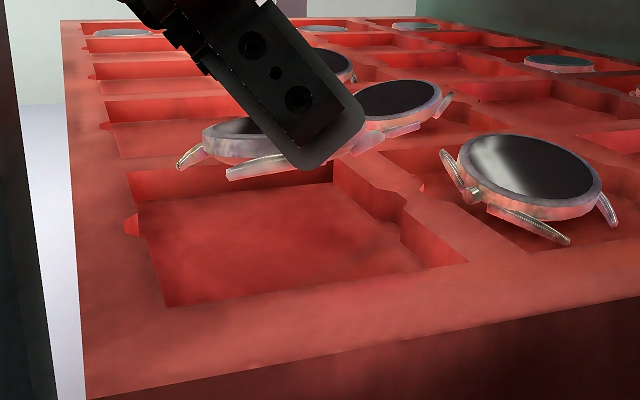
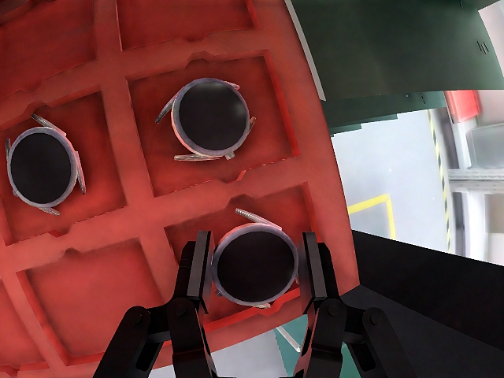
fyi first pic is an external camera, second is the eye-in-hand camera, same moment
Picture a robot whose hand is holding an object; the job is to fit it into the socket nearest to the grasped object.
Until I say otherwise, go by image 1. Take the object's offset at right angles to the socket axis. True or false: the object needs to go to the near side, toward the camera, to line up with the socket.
True
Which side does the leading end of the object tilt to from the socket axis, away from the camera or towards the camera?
towards
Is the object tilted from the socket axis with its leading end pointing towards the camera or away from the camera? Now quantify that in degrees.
towards, 6°
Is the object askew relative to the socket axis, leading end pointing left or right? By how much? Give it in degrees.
right, 5°
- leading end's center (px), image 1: (287, 158)
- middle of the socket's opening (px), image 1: (272, 210)
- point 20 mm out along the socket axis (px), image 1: (272, 142)
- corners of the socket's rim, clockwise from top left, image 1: (111, 173), (345, 153), (486, 260), (144, 312)
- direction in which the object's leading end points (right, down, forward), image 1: [0.07, 0.96, 0.25]
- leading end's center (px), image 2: (253, 261)
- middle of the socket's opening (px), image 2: (256, 260)
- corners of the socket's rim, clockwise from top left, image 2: (160, 219), (306, 174), (330, 286), (207, 338)
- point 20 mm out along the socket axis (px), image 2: (268, 270)
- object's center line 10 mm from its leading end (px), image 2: (256, 268)
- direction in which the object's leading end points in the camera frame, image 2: [-0.18, -0.12, 0.98]
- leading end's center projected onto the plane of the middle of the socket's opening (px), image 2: (246, 254)
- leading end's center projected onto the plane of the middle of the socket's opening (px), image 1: (286, 202)
